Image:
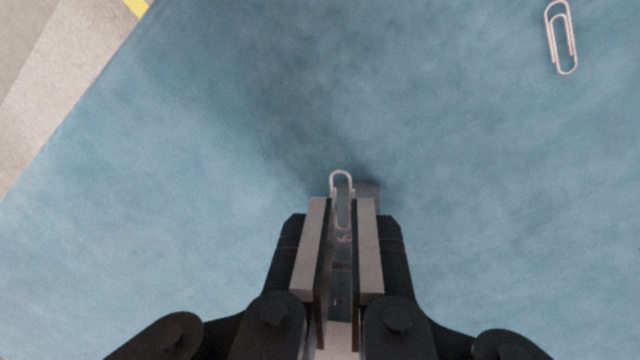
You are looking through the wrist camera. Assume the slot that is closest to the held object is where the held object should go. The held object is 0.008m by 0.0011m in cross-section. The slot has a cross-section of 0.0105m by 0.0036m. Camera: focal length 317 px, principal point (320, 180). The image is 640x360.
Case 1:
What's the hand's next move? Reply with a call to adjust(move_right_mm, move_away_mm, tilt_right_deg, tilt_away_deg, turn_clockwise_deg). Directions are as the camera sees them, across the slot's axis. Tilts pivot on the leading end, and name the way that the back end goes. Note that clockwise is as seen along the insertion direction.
adjust(-0.1, -0.7, -1, 2, -4)

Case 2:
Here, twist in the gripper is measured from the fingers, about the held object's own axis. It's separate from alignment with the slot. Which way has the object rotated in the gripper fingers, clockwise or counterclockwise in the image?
Clockwise

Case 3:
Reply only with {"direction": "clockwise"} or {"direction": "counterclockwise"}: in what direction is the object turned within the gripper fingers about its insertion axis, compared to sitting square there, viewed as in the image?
{"direction": "clockwise"}
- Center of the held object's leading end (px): (342, 242)
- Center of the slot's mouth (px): (343, 266)
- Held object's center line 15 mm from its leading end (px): (342, 206)
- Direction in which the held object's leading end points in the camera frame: [0.05, 0.86, 0.51]
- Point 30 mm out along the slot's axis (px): (340, 194)

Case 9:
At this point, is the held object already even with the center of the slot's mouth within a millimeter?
No
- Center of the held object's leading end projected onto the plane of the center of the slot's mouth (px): (343, 264)
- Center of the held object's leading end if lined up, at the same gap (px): (342, 243)
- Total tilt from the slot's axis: 2.0 deg
